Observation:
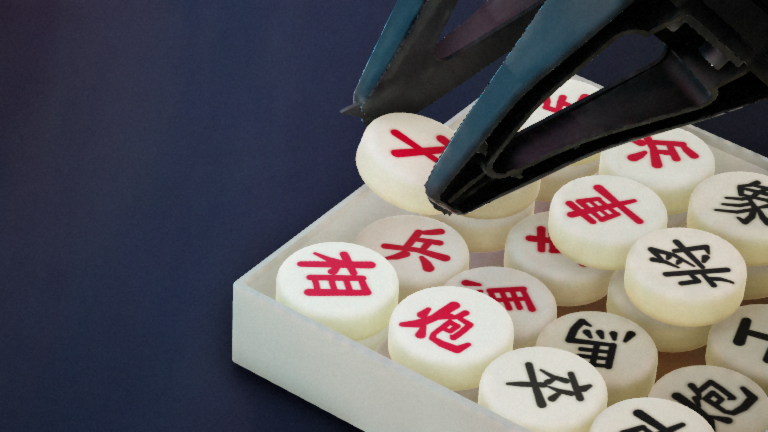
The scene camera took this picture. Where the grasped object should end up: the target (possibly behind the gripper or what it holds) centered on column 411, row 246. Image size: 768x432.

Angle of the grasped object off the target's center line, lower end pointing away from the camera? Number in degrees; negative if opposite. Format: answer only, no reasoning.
0

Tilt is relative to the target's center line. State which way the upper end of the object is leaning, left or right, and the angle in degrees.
Right, 16 degrees

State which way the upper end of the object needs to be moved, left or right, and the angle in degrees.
Left, 16 degrees

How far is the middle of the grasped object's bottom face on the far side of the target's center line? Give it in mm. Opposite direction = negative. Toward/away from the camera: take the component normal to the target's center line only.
2.3
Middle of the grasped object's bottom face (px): [409, 178]
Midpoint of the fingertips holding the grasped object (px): [404, 156]
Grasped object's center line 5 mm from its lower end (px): [417, 161]
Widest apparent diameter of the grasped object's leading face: 118 px
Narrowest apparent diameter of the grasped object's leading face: 67 px
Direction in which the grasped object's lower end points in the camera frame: [-0.32, 0.74, 0.58]
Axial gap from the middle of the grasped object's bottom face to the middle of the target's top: 17.2 mm
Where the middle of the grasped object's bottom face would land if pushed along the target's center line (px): [406, 240]
